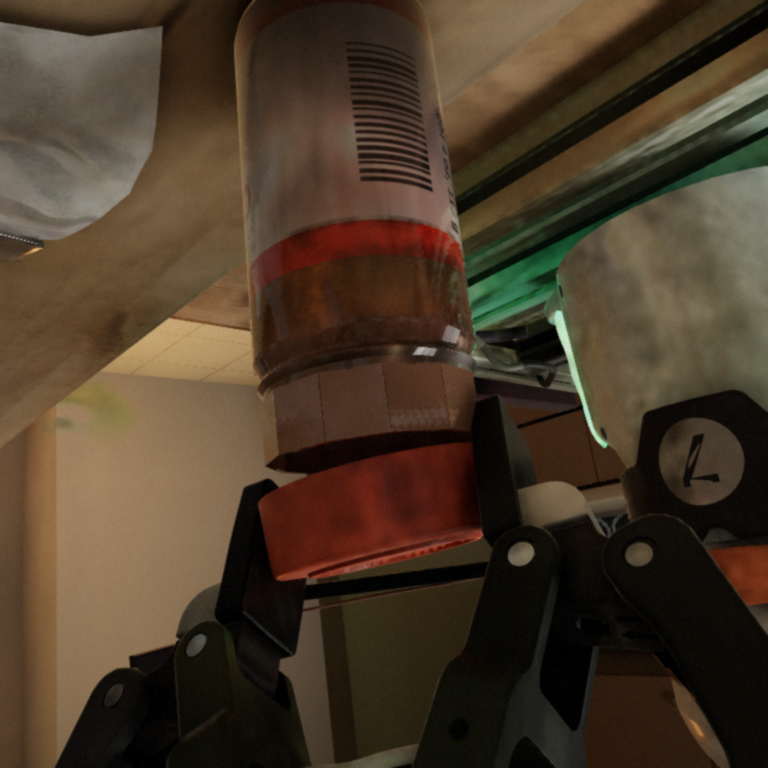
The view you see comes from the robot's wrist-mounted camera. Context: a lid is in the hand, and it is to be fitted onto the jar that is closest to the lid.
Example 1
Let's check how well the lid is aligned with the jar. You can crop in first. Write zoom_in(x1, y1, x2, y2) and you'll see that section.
zoom_in(170, 320, 530, 680)
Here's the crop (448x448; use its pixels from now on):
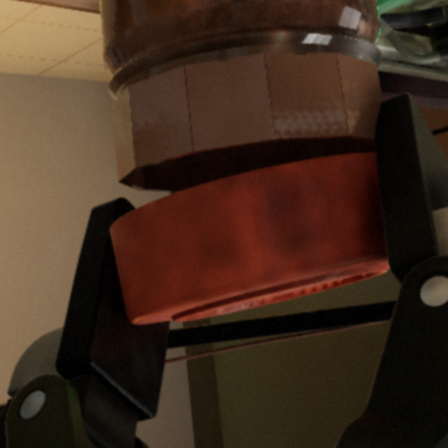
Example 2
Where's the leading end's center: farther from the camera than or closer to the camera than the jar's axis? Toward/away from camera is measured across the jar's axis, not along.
Farther
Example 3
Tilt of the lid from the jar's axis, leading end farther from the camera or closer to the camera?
Farther
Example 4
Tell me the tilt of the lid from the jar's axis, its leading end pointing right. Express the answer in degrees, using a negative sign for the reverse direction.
-6
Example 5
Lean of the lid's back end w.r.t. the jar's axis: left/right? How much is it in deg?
6° right
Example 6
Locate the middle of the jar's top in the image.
(257, 167)
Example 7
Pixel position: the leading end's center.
(260, 197)
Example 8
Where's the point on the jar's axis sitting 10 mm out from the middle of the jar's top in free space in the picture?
(263, 221)
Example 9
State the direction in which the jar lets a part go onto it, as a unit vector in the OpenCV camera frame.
[-0.13, -0.96, 0.26]
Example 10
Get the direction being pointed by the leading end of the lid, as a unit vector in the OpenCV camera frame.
[-0.23, -0.93, 0.28]
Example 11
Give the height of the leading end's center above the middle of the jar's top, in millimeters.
5.0
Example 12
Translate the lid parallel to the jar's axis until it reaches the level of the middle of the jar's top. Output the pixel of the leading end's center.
(257, 170)
